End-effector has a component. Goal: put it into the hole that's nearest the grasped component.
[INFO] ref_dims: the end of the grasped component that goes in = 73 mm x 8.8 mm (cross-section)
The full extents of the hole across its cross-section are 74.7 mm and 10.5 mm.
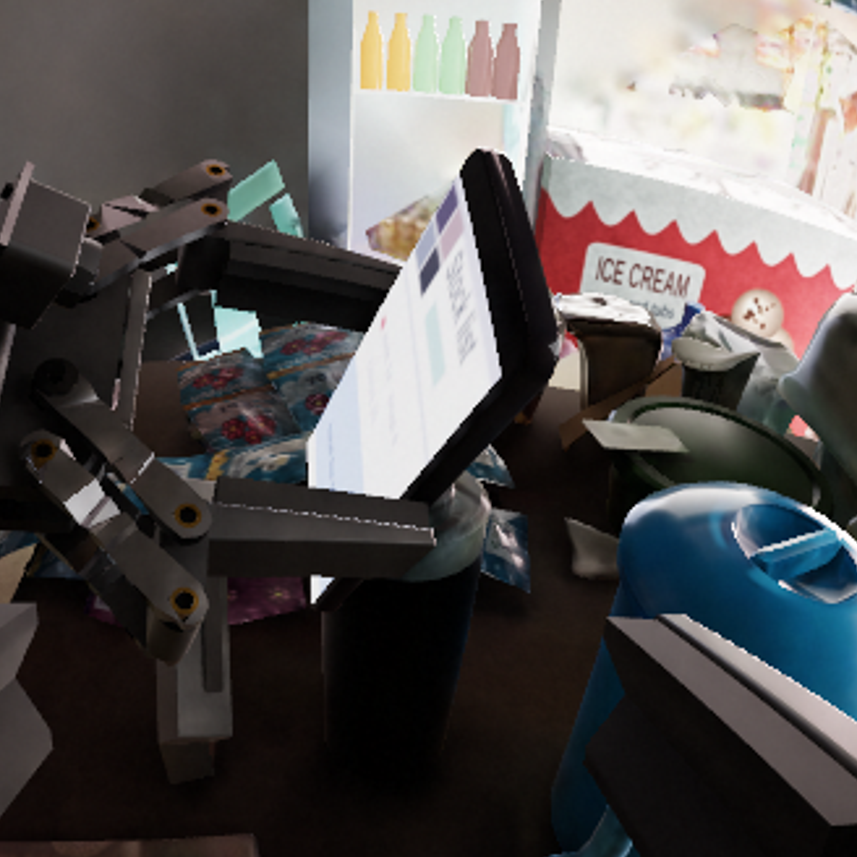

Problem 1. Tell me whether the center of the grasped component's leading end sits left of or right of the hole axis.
right

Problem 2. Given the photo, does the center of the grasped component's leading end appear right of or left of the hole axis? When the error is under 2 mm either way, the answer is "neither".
right

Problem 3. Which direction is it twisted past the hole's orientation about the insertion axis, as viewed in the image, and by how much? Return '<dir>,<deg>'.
clockwise,3.3

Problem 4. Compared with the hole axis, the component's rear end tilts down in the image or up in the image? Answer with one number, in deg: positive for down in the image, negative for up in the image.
-5.2

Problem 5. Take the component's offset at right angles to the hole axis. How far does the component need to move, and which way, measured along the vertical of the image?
13.1 mm toward the bottom

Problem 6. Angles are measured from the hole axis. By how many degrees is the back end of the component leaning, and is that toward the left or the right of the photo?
7.9°, toward the left.
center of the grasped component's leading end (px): (316, 527)
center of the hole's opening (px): (211, 617)
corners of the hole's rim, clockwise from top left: (199, 544), (219, 546), (223, 693), (203, 693)
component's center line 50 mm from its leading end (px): (360, 462)
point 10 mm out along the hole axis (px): (216, 613)

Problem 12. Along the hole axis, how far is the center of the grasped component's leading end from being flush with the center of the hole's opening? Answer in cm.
Unclear at this size: probably 9.00 to 12.80 cm. A closer look would settle it.
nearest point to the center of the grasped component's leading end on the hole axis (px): (288, 556)
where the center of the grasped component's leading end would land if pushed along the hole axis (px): (234, 594)
